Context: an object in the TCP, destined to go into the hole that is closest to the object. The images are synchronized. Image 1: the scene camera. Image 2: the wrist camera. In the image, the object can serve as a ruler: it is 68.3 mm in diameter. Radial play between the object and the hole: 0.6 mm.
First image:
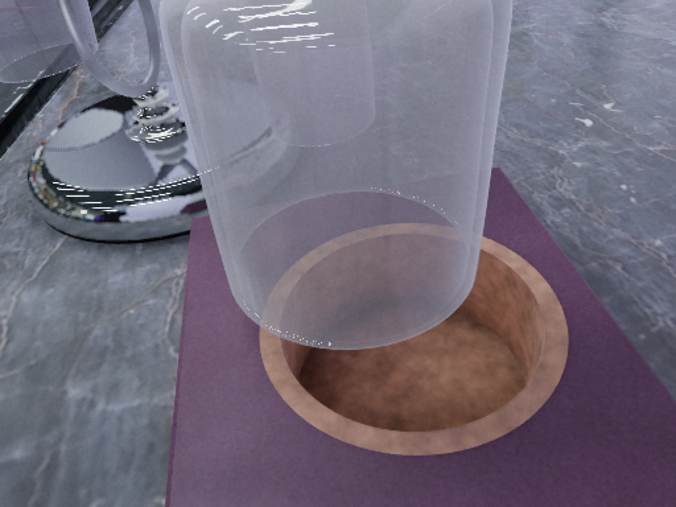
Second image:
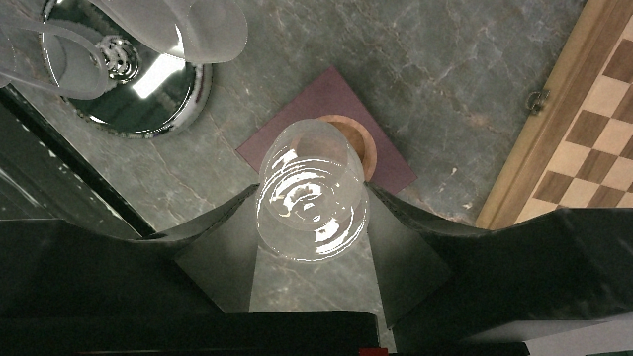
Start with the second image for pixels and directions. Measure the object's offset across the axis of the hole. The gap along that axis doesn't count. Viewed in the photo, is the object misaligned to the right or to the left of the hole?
Left
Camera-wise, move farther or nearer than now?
Farther
